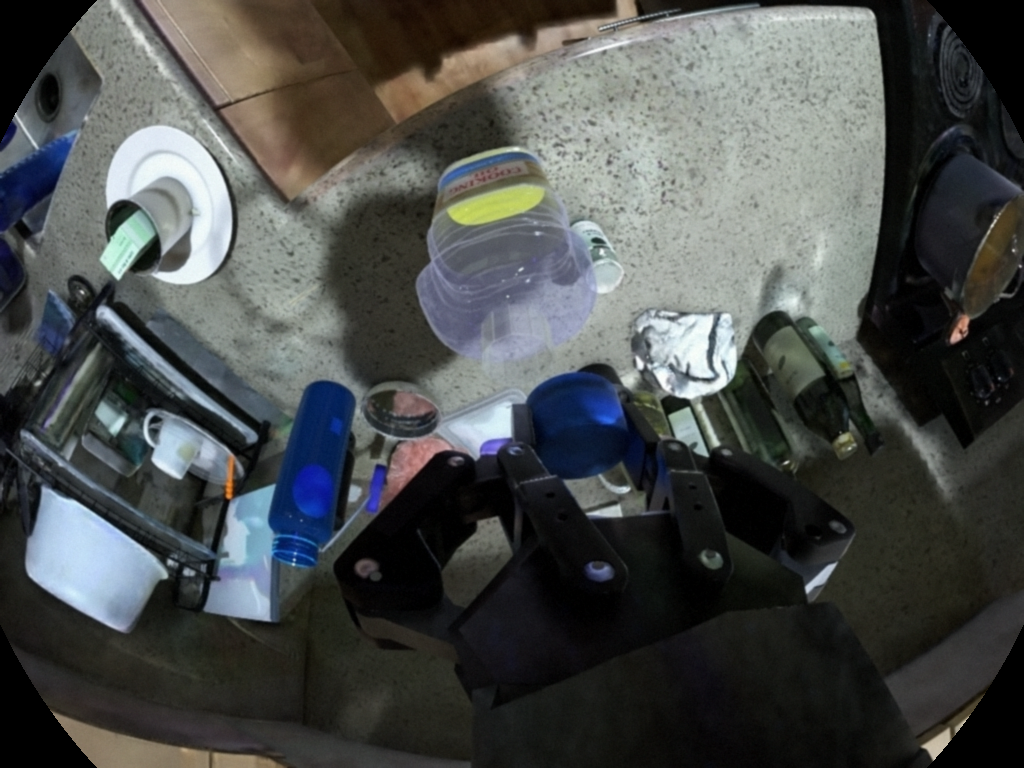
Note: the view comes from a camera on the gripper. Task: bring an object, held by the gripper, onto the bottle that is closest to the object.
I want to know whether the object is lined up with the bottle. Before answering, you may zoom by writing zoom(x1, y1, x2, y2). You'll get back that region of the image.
zoom(480, 280, 710, 510)
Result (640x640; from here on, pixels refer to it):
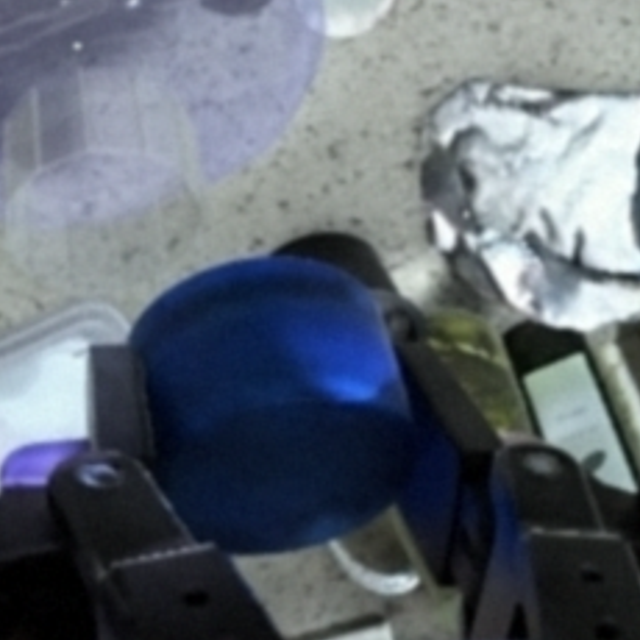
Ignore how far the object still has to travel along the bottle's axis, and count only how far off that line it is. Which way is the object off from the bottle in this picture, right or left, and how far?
Right, 21 mm
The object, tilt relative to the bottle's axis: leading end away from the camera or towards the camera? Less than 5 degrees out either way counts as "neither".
neither
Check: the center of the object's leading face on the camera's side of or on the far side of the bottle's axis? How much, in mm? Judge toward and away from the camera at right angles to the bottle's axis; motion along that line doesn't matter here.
Far side, 4 mm
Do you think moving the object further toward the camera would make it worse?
No
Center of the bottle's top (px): [105, 225]
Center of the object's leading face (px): [253, 345]
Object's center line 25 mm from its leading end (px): [278, 478]
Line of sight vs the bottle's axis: 45 degrees
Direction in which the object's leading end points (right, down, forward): [-0.05, -0.73, 0.68]
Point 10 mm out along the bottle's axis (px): [110, 267]
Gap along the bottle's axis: 28 mm
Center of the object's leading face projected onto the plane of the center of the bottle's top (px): [226, 221]
